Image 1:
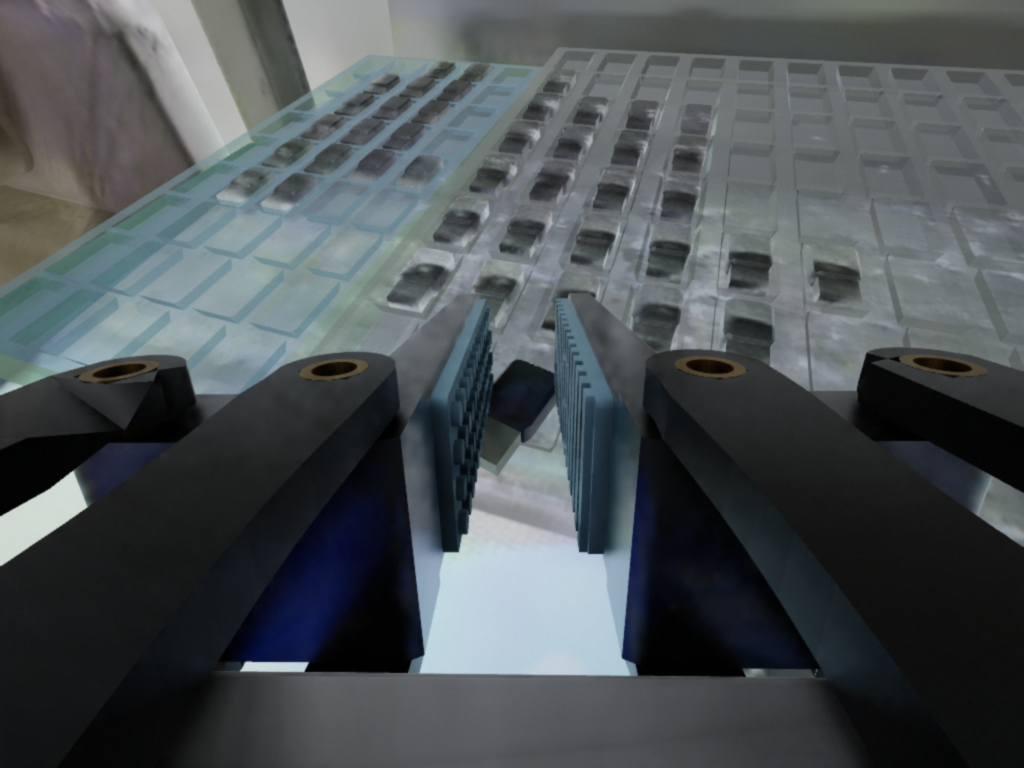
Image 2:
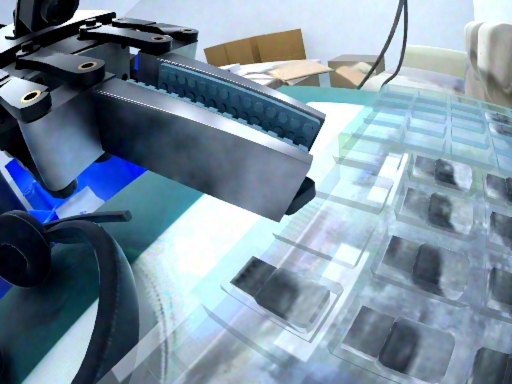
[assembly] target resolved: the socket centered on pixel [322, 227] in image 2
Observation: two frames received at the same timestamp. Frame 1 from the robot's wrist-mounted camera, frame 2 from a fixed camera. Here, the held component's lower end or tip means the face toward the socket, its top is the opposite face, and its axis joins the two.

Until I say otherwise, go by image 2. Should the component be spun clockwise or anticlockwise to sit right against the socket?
anticlockwise

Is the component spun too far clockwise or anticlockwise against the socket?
clockwise

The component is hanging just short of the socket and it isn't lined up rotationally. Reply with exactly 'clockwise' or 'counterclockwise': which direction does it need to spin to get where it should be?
counterclockwise

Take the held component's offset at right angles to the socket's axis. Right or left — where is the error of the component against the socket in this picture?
Left

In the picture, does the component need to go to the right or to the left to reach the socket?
It needs to go to the right.

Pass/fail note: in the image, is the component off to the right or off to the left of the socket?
Off to the left

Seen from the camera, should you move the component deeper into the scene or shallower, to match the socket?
Shallower
